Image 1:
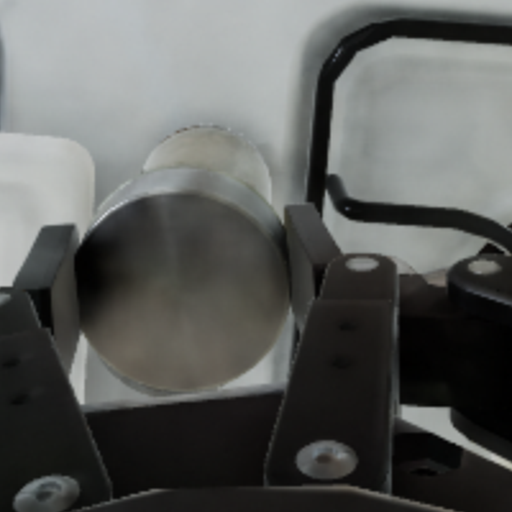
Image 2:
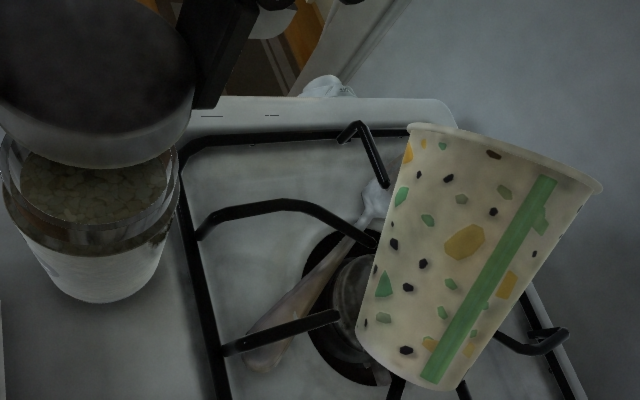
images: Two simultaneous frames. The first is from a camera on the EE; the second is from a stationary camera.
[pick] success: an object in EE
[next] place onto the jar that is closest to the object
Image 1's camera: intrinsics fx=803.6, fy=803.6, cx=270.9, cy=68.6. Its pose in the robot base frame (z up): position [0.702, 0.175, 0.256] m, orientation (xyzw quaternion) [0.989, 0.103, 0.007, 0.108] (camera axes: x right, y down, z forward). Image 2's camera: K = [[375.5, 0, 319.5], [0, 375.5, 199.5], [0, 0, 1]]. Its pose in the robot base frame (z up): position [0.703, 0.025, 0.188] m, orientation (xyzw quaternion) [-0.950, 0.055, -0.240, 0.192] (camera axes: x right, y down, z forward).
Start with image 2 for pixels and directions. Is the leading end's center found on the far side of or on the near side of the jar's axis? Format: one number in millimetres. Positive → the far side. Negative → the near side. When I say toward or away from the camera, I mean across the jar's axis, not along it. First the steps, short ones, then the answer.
Image 2: leading end at (99, 92), jar at (97, 158)
Image 1: leading end at (187, 263), jar at (173, 324)
Let g be the gap along the axis, d the offset away from image 2's camera, and s the offset to the right in image 2
s ≈ 1.7 mm
In image 2 it looks 16.9 mm out along the axis: 0.48 g + 0.88 d - 0.01 s = 16.9
In image 1 it looks -12.9 mm out along the axis: 0.51 g - 0.86 d - 0.08 s = -12.9
Solving: g = 3.8 mm, d = 17.1 mm
=> 17.1
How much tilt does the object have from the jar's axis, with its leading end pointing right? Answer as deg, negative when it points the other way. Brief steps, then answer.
Leading end at (99, 92)
10 mm back along its center line: (97, 65)
If it were straight, that would be at (97, 65)
The difference has a component of 0.5 px left
At about 4.91 px/mm, that's 0.5 / 4.91 = 0.1 mm
Its tail end leans asin(0.1 / 10) = 1° that way, so its leading end points right
=> 1
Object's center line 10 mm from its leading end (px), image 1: (182, 285)
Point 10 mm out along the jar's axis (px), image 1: (167, 349)
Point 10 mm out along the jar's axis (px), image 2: (95, 136)
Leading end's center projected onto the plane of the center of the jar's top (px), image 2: (100, 101)
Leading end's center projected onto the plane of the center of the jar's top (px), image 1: (189, 255)
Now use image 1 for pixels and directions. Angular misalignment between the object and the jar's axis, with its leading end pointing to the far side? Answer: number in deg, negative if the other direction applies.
0
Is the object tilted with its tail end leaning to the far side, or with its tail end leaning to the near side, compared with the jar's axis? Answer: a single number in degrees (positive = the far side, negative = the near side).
0
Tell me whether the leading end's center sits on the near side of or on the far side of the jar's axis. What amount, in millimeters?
Near side, 17.2 mm
